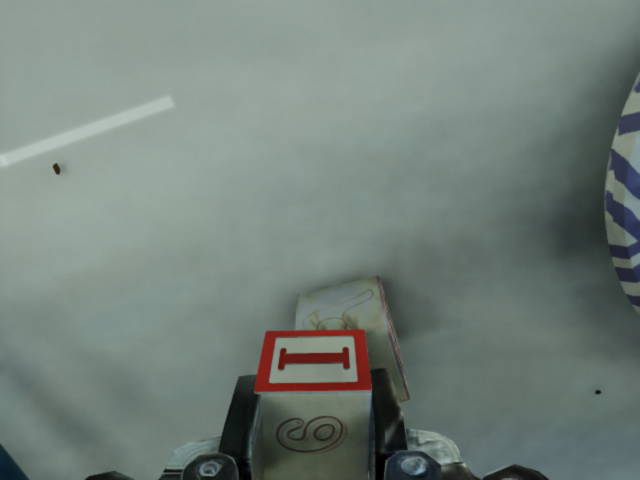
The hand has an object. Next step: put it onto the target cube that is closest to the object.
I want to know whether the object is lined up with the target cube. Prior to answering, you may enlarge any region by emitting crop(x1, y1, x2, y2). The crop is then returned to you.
crop(120, 110, 490, 480)
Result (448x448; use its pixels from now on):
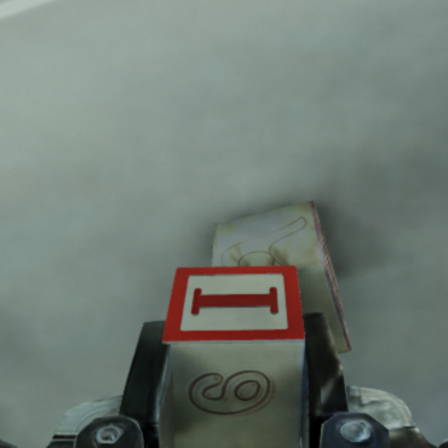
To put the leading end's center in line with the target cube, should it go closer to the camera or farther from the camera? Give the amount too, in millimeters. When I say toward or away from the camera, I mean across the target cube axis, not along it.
Farther, 4.3 mm
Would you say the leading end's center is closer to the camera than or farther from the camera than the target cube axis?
Closer
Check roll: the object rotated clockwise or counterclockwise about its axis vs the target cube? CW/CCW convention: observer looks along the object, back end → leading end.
Clockwise
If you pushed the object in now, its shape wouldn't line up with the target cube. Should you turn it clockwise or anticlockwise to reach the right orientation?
Turn it anticlockwise.
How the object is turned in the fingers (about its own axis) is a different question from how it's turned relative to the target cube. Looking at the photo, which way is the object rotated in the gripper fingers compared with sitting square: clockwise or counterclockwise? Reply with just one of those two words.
clockwise
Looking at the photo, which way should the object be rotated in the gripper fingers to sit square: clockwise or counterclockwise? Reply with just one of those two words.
counterclockwise
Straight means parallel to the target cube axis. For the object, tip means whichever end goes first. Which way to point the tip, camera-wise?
Toward the camera.
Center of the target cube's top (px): [283, 322]
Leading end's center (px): [236, 317]
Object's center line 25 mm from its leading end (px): [235, 385]
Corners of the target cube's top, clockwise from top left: [209, 290], [326, 262], [352, 352], [243, 377]
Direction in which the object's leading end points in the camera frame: [0.00, -0.37, 0.93]
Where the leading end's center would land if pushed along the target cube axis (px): [236, 311]
